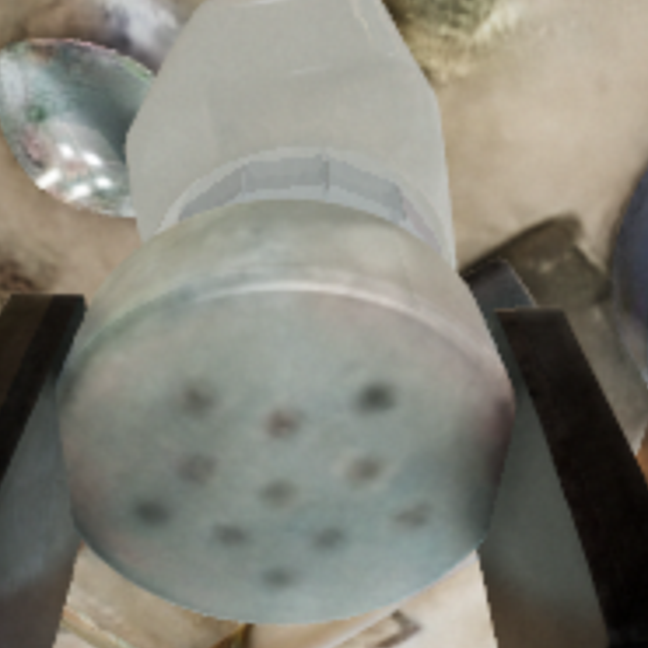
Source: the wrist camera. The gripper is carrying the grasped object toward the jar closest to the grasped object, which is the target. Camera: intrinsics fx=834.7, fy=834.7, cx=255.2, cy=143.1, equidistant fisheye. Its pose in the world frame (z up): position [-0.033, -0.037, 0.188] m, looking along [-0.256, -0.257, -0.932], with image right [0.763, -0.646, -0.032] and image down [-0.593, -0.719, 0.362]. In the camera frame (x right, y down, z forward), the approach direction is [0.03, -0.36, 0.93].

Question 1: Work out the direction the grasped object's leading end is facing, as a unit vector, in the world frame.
[-0.04, -0.04, -1.00]

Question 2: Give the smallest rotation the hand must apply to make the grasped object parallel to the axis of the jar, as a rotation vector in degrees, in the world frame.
[2, -2, 0]

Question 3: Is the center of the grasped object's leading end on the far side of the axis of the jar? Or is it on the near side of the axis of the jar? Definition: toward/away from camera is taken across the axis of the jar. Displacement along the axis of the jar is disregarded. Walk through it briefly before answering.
Leading end at [281, 381], jar at [301, 323]
Gap along the axis ≈ 14.5 mm
Pushed straight on, it lands at [282, 303]
Its miss has a component of 20.3 px to the near side
Scale that way ≈ 7.28 px/mm
Offset = 20.3 / 7.28 = 2.8 mm
Answer: near side

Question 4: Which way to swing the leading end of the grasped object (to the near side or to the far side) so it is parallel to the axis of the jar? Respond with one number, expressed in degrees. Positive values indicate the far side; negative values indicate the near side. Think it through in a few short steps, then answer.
Leading end at [281, 381]
10 mm back along its center line: [281, 443]
If it were straight, that would be at [280, 448]
The difference has a component of 4.7 px to the near side
At about 8.2 px/mm, that's 4.7 / 8.2 = 0.6 mm
Its tail end leans asin(0.6 / 10) = 3° that way, so its leading end points to the far side
Answer: -3

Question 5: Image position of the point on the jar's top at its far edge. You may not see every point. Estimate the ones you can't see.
[302, 438]

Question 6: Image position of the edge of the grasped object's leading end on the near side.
[277, 188]

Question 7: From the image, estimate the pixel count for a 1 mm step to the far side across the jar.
7.2

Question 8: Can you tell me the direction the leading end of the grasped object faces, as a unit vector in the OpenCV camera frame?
[0.03, -0.31, 0.95]

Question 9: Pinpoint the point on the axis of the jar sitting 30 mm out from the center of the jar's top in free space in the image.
[306, 512]
